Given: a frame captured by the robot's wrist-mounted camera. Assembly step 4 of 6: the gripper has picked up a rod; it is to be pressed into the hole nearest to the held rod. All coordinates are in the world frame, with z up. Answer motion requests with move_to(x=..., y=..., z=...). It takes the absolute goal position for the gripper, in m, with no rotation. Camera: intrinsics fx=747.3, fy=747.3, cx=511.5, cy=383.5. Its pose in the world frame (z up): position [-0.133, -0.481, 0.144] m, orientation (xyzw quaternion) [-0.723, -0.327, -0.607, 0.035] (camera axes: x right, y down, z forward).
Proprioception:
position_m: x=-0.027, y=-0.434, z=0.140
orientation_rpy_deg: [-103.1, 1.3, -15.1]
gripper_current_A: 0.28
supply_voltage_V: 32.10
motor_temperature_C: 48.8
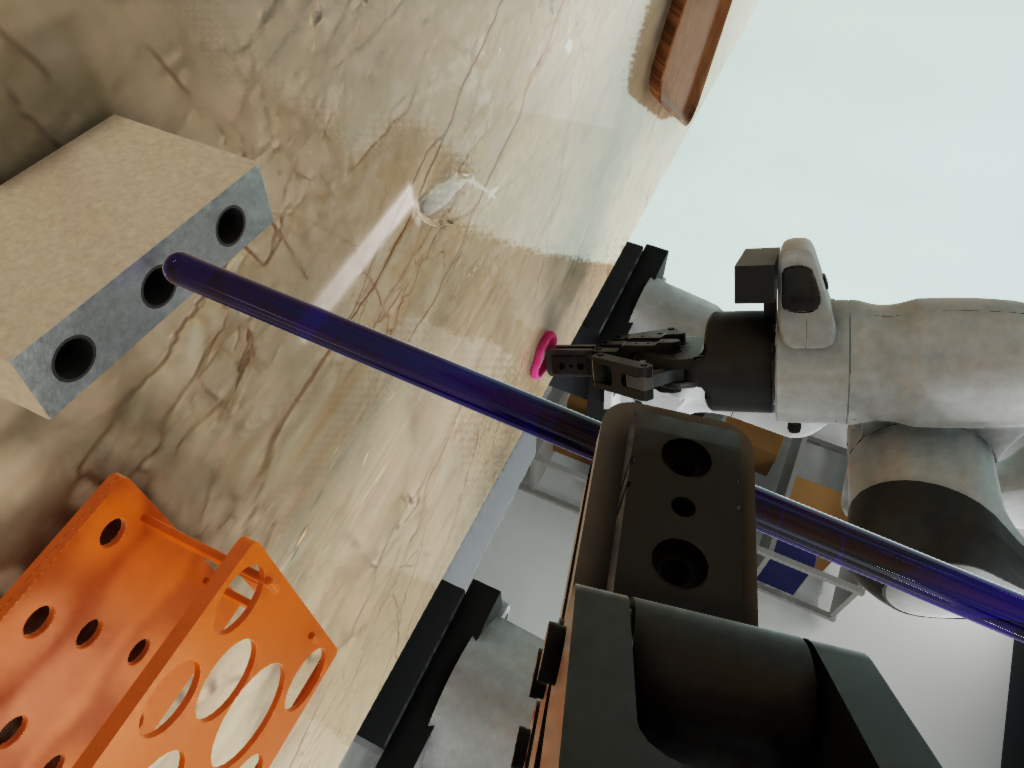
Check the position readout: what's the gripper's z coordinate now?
0.140 m
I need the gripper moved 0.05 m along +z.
move_to(x=-0.027, y=-0.434, z=0.190)
